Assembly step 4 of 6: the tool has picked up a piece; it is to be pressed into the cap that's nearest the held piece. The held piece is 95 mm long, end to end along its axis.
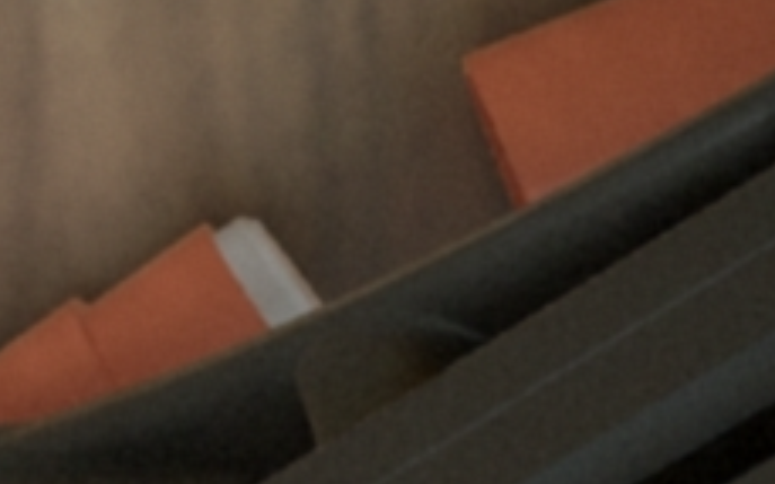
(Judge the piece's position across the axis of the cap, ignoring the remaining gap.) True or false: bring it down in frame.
False
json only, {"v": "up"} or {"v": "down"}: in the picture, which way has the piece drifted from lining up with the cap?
{"v": "down"}
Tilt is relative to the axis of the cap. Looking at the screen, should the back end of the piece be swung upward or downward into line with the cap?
upward
